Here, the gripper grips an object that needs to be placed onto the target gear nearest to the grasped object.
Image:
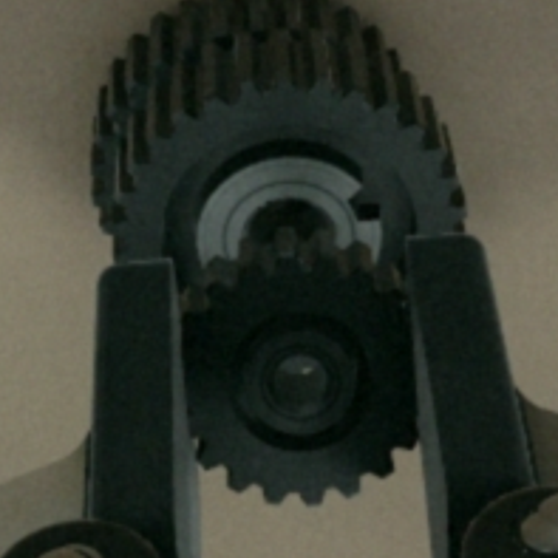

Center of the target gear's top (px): (288, 238)
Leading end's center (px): (297, 350)
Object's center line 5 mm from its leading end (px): (299, 366)
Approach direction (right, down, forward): [0.02, -0.53, 0.85]
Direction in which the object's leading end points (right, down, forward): [0.06, -0.25, 0.97]
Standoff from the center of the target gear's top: 13.4 mm
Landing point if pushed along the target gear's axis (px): (290, 269)
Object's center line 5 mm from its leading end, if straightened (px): (300, 382)
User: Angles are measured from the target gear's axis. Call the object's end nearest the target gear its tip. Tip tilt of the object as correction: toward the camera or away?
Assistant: As correction, the tip should be tilted 17.5° toward the camera.
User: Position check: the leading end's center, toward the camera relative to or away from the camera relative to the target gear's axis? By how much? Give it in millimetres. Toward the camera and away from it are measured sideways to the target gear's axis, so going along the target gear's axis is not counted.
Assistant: Away, 3.4 mm
